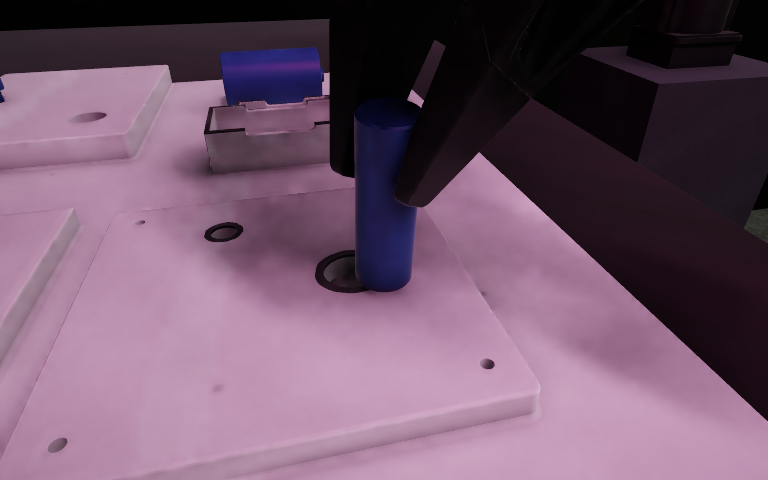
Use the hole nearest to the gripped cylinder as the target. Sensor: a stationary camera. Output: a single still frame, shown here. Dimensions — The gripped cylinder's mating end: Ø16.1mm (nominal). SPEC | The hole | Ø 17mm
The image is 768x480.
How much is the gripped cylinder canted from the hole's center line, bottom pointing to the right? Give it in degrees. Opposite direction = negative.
-2
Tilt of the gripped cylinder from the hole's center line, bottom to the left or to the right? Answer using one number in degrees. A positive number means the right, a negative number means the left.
-2
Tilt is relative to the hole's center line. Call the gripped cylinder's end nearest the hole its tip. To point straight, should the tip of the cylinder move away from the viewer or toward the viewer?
toward
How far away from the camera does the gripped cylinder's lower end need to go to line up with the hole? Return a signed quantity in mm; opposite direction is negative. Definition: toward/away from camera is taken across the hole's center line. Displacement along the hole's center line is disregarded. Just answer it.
5
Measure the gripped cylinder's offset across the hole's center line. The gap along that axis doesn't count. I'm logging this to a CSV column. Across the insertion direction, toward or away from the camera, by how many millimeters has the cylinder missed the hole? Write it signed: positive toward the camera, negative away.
5
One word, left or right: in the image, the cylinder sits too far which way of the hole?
right
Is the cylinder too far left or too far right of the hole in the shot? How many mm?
Right, 9 mm
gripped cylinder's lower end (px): (383, 273)
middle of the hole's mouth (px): (352, 270)
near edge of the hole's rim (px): (352, 287)
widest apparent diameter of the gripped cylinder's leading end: 56 px
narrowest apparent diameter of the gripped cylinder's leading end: 39 px
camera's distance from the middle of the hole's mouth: 14.7 cm
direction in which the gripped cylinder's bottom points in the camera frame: [-0.03, 0.77, 0.64]
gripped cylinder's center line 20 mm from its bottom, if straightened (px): (382, 212)
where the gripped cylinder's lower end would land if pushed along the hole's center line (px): (383, 278)
